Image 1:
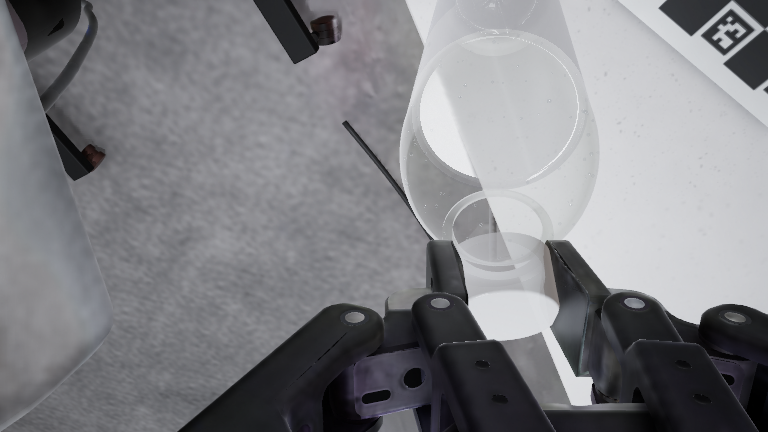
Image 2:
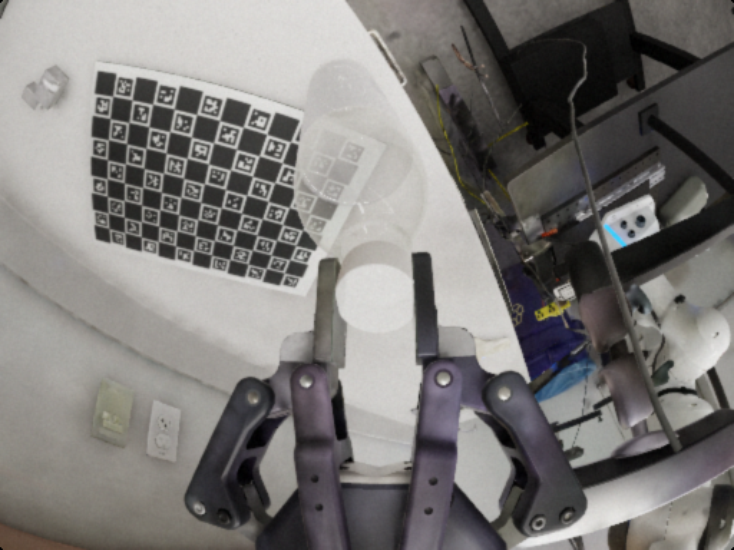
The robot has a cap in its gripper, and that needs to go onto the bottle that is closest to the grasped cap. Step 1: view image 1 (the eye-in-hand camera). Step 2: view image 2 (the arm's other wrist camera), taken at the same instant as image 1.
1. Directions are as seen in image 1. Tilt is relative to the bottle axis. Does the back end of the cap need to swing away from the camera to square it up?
No
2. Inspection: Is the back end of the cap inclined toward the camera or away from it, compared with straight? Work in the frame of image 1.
The back end is inclined 19° away from the camera.
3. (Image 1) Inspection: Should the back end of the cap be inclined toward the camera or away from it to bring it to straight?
The back end should be inclined 19° toward the camera.
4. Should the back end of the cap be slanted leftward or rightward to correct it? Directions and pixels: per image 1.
It should be slanted leftward.
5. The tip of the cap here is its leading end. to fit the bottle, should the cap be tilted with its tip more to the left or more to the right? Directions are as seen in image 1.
right
